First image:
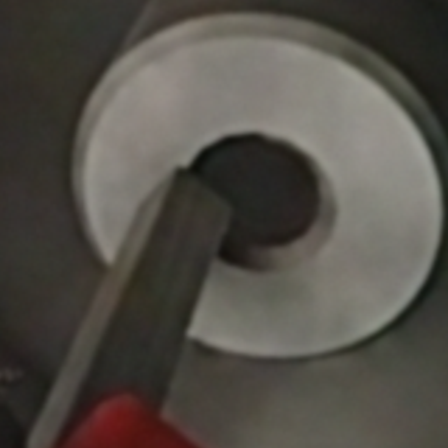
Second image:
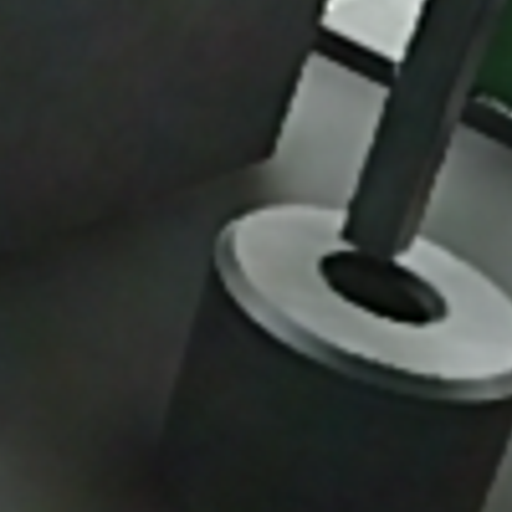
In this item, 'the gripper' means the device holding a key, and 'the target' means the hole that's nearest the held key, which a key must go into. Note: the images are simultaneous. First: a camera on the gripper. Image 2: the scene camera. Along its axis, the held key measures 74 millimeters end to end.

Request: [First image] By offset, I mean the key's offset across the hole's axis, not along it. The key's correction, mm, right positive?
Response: 7.4 mm

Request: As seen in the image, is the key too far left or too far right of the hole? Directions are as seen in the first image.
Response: Too far left

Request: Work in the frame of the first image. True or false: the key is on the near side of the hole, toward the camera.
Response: False
